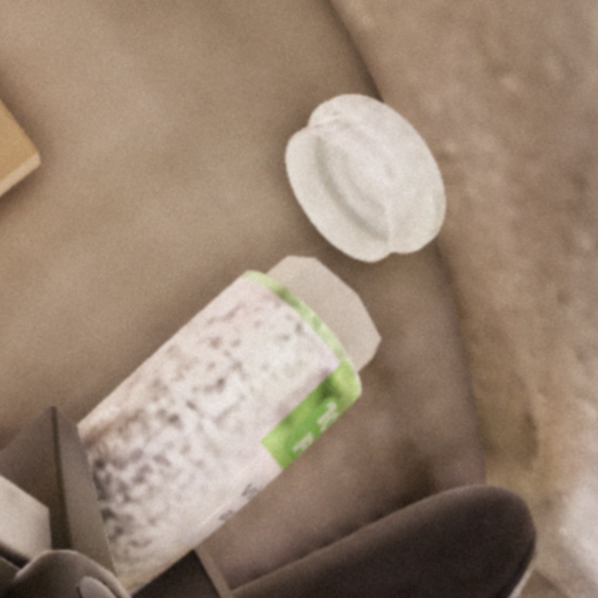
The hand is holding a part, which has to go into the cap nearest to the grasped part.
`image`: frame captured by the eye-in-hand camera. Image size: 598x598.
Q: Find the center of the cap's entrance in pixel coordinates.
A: (335, 198)

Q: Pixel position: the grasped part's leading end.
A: (331, 306)

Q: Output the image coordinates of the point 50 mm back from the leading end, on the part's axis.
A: (120, 495)

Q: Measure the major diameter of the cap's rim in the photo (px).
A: 144 px

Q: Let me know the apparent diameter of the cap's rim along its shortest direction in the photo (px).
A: 71 px

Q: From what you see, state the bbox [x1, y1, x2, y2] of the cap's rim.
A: [288, 133, 388, 259]

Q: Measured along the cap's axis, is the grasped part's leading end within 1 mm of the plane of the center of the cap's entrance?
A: no

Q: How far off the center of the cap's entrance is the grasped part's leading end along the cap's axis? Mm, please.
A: 13.4 mm

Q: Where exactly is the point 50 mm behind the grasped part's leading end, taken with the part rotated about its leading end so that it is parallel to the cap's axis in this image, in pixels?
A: (103, 475)

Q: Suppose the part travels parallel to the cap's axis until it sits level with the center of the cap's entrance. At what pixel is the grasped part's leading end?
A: (383, 268)

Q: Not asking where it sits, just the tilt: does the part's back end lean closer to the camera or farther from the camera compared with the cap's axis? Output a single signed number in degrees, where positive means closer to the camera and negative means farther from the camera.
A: 1

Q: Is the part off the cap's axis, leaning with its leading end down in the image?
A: no

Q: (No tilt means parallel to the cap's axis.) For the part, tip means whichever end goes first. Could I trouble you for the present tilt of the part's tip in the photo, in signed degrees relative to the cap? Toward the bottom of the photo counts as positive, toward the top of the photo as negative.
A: -5°

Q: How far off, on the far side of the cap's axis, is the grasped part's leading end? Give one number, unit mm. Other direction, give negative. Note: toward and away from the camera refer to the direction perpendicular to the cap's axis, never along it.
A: 0.5

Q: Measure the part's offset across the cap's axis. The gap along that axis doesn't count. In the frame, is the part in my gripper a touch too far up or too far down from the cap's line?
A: down

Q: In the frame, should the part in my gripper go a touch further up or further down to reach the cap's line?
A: up

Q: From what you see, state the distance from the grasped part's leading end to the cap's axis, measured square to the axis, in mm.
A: 15.8 mm
